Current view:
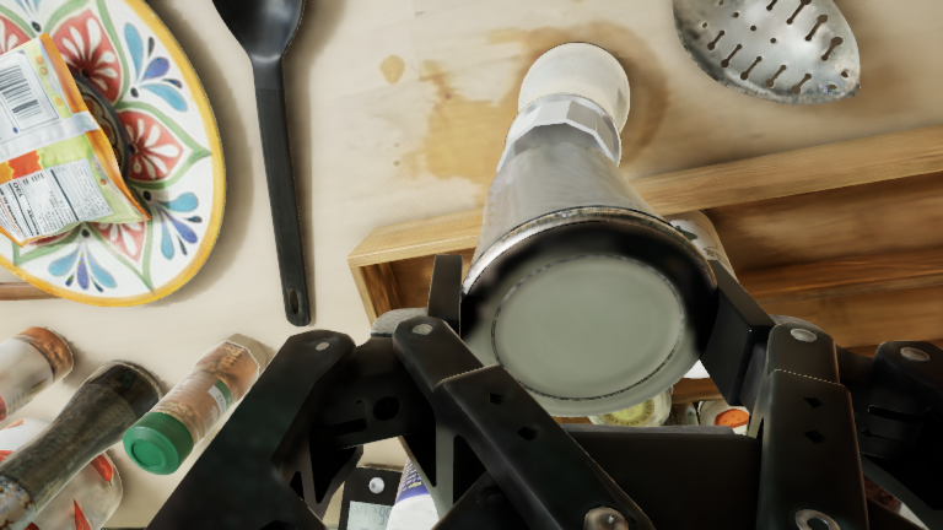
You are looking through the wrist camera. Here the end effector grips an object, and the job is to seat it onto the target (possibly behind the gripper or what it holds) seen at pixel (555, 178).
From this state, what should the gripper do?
Swing the object's rear end 13° left and 7° toward the camera, pivoting on its leading end. Move the object 2.7 mm left and 5.0 mm toward the camera. Then slide it straight on.
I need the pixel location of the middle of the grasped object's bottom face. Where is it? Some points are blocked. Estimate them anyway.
(556, 209)
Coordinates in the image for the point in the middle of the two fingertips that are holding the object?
(569, 280)
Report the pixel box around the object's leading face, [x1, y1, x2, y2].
[483, 141, 629, 268]
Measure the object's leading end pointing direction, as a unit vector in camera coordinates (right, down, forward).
[0.00, -0.57, 0.82]
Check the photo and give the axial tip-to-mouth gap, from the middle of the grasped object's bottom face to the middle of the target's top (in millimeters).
17.1
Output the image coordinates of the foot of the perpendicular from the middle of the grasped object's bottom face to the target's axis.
(551, 193)
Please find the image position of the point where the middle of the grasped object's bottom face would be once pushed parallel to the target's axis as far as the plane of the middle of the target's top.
(559, 193)
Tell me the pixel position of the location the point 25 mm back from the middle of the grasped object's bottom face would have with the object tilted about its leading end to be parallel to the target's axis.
(550, 238)
